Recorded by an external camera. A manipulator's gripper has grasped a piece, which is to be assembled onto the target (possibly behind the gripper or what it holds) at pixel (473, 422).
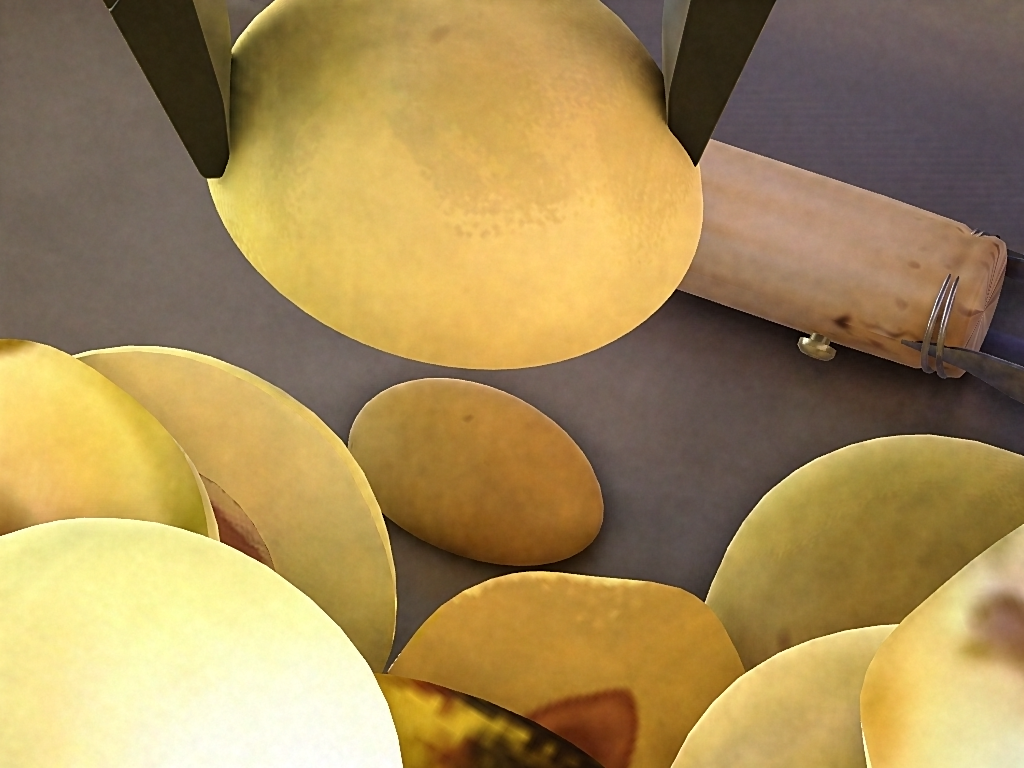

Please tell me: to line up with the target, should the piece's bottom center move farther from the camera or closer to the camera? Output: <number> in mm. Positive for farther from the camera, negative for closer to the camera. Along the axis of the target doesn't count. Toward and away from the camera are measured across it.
0.0
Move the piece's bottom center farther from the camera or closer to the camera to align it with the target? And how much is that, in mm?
0.0 mm
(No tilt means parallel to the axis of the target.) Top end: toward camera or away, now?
toward
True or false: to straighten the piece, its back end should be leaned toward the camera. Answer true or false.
false
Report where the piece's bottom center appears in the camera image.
(451, 177)
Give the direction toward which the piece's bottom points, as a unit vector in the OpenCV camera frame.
[-0.02, 0.54, 0.84]
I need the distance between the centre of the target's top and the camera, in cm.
51.4 cm
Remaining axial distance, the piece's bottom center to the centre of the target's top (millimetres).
48.8 mm
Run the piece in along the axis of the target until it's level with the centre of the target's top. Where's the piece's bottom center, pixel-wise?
(447, 422)
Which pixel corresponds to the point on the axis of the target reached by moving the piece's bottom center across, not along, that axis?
(479, 177)
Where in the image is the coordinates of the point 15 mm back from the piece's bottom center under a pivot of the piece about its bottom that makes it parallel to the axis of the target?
(452, 94)
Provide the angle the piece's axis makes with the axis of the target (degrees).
11
